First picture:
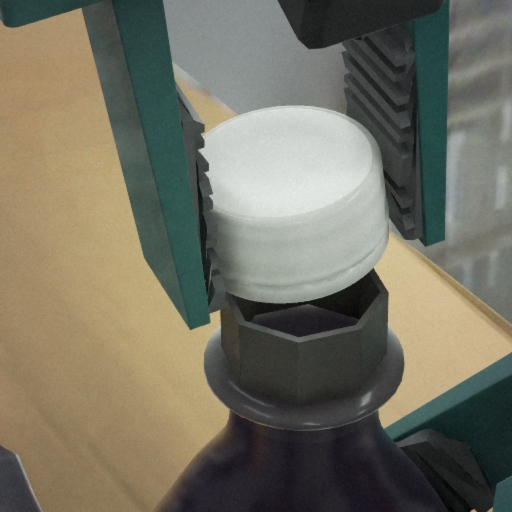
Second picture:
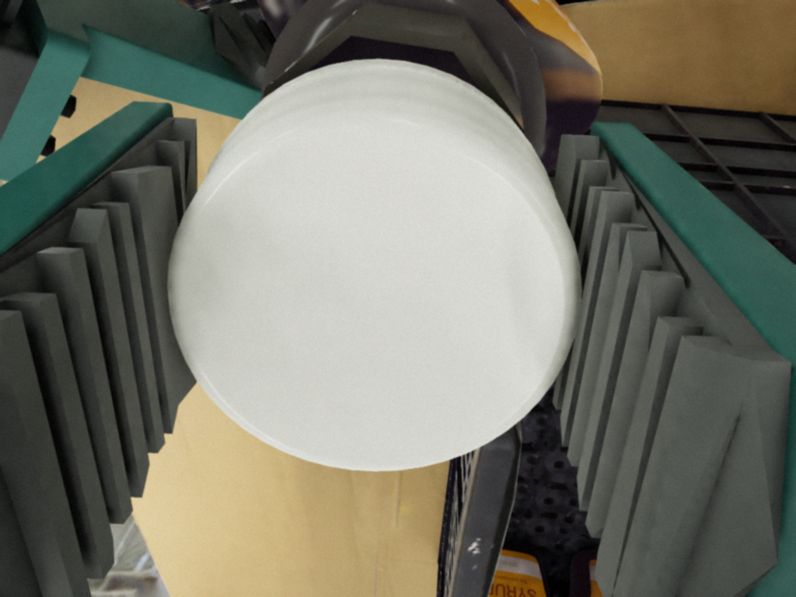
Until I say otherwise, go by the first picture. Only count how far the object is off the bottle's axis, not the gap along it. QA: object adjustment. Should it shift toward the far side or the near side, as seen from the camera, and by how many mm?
Near side, 4.7 mm
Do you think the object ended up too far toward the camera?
No
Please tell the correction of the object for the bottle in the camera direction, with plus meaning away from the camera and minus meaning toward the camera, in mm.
-4.7 mm
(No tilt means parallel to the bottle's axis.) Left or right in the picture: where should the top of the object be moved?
Right
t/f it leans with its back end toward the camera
true
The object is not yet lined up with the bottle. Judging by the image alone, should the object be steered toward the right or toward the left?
Toward the right
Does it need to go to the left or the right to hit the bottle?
right
